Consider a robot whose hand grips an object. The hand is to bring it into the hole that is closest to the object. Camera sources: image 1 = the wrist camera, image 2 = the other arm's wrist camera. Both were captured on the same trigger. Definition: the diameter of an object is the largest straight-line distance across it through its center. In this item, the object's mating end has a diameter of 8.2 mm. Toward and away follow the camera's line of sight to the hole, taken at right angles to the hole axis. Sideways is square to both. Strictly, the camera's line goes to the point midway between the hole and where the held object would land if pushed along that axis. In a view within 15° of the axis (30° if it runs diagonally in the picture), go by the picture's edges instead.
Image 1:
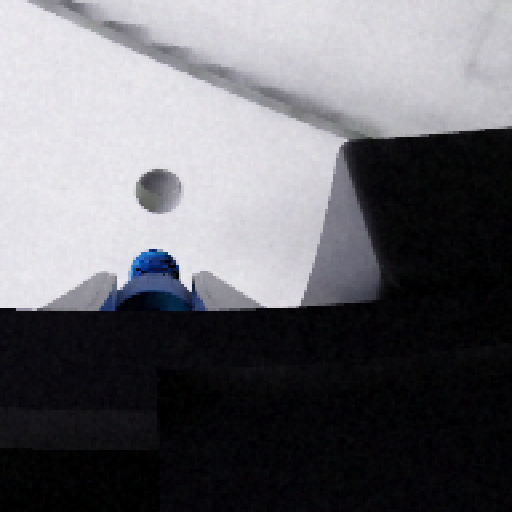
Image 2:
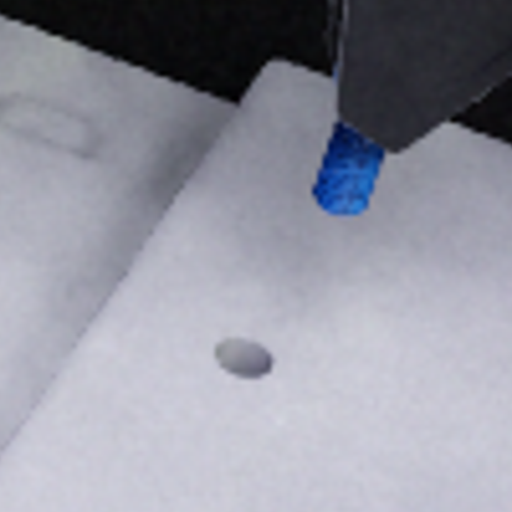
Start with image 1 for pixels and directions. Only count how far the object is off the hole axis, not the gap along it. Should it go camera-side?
Yes.

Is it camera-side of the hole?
No.

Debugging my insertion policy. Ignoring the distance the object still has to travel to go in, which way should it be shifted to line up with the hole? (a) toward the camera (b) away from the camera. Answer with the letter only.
a
